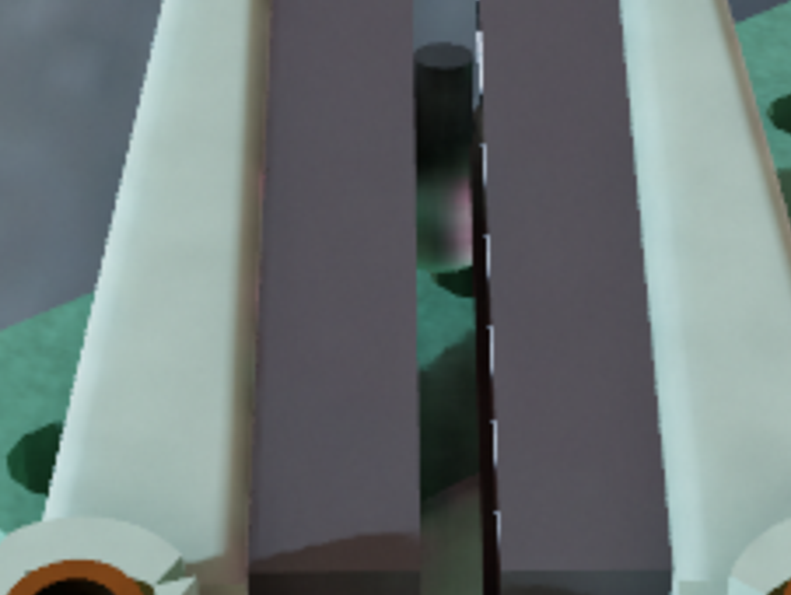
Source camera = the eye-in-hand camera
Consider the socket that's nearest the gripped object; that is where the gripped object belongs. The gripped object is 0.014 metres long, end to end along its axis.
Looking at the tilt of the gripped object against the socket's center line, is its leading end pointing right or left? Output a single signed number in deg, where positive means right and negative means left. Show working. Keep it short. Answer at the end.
Leading end at [438, 254]
10 mm back along its center line: [442, 108]
If it were straight, that would be at [436, 108]
The difference has a component of 5.3 px right
At about 16.74 px/mm, that's 5.3 / 16.74 = 0.3 mm
Its tail end leans asin(0.3 / 10) = 2° that way, so its leading end points left
Answer: -2
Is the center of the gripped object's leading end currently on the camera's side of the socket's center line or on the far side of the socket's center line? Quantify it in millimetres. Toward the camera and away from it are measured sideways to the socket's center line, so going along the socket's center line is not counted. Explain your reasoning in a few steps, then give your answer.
Leading end at [438, 254], socket at [492, 268]
Gap along the axis ≈ 3.9 mm
Pushed straight in, it lands at [439, 308]
Its miss has a component of 40.5 px towards the camera
Scale that way ≈ 7.92 px/mm
Offset = 40.5 / 7.92 = 5.1 mm
Answer: camera's side, 5.1 mm
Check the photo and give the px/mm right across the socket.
15.7
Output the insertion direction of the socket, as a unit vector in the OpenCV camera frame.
[0.00, 0.89, 0.46]
